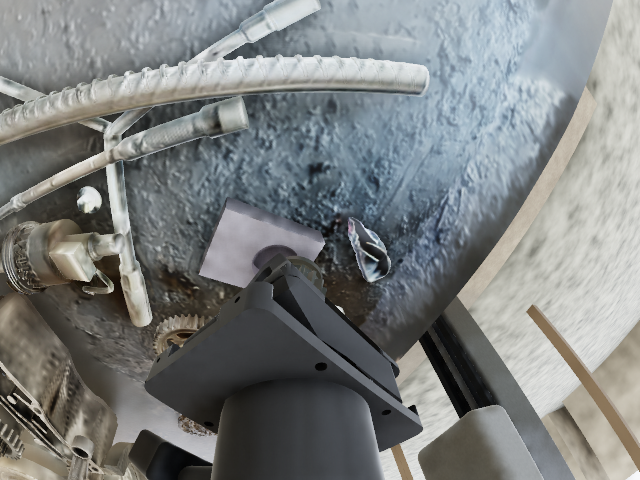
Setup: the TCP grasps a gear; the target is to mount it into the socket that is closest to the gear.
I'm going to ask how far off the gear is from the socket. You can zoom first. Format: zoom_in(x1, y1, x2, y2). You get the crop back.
zoom_in(210, 190, 350, 330)
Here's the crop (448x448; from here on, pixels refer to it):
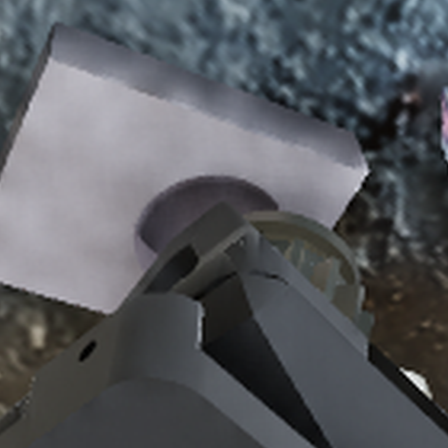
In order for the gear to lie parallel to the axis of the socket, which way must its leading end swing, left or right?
Left
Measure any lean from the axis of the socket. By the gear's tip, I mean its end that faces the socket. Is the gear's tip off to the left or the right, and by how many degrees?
The right, 22°
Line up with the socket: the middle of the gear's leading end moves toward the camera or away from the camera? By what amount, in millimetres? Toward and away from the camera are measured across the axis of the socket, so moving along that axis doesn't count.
Toward, 4.8 mm
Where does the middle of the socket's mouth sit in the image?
[210, 239]
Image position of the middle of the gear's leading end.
[284, 269]
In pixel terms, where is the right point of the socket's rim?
[285, 224]
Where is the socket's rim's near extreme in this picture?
[196, 176]
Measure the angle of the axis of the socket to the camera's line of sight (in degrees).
38°
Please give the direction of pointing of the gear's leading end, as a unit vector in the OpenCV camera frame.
[0.17, -0.59, 0.79]
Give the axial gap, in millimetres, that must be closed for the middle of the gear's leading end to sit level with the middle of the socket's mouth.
7.9 mm
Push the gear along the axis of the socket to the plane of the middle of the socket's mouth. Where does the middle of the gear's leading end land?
[278, 244]
